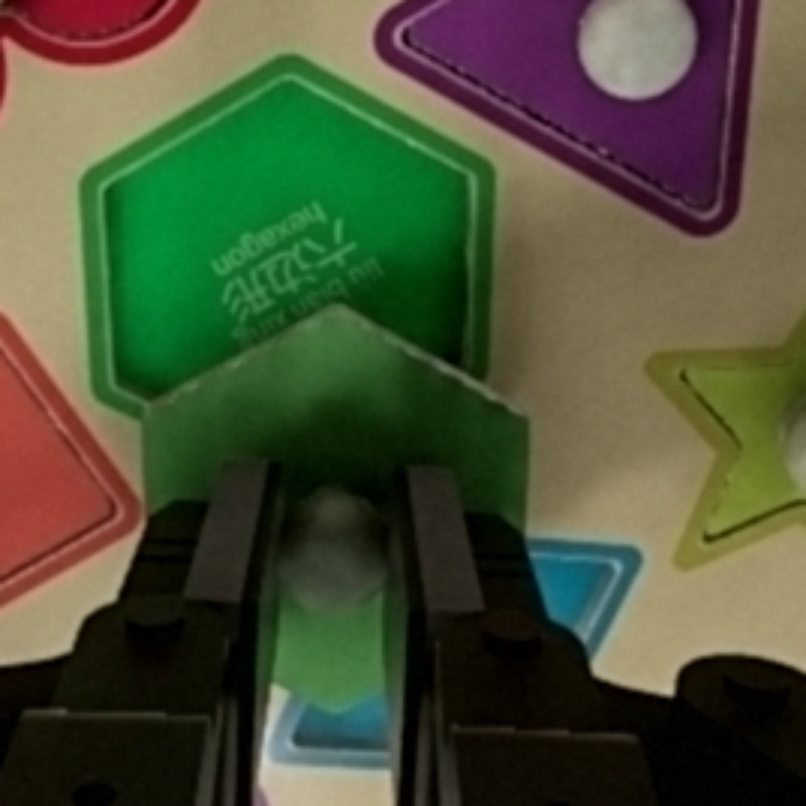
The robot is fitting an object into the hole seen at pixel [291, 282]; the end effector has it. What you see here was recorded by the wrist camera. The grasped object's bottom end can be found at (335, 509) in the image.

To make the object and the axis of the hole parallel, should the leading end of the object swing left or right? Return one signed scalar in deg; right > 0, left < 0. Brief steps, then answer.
Leading end at (335, 509)
10 mm back along its center line: (334, 549)
If it were straight, that would be at (344, 554)
The difference has a component of 9.1 px left
At about 9.12 px/mm, that's 9.1 / 9.12 = 1.0 mm
Its back end leans asin(1.0 / 10) = 6° that way, so its leading end points right
Final answer: -6

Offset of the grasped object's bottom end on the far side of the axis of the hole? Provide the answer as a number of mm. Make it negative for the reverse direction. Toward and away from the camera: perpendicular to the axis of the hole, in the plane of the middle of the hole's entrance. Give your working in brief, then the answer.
Leading end at (335, 509), hole at (291, 282)
Gap along the axis ≈ 18.3 mm
Pushed straight in, it lands at (321, 439)
Its miss has a component of 159.3 px farther from the camera
Scale that way ≈ 7.27 px/mm
Offset = 159.3 / 7.27 = 21.9 mm
Final answer: +21.9

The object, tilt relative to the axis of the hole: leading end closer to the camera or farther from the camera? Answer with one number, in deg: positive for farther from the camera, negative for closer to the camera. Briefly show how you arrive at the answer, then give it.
If it were straight, the object would be seen about 30° from end-on
It's seen about 26° from end-on
Its back end leans 30 - 26 = 4° closer to the camera, so its leading end points farther from the camera
Final answer: +4

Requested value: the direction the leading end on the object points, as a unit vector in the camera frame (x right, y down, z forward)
[0.01, -0.26, 0.97]

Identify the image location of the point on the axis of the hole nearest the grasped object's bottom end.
(302, 338)
